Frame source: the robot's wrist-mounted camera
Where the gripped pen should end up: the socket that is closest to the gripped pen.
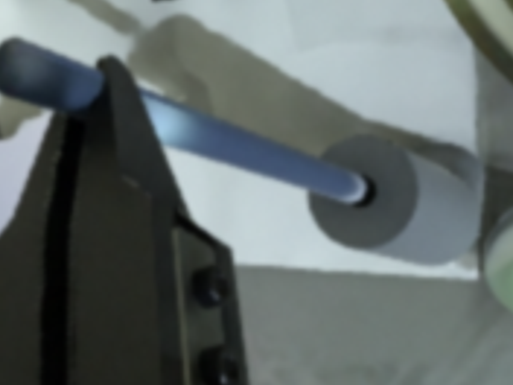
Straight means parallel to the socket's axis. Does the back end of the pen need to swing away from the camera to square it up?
Yes

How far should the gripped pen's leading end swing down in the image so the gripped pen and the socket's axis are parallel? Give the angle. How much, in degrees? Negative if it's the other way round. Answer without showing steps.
0

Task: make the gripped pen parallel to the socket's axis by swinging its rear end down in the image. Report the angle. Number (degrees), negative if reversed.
0

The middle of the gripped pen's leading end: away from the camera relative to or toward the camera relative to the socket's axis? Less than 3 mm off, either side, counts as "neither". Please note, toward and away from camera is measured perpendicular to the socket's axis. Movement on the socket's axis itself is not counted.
neither
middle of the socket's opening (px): (360, 191)
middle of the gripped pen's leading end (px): (351, 187)
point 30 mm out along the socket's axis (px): (311, 172)
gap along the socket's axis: 5.7 mm
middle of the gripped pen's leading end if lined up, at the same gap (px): (351, 187)
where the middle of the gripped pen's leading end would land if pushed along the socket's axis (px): (360, 190)
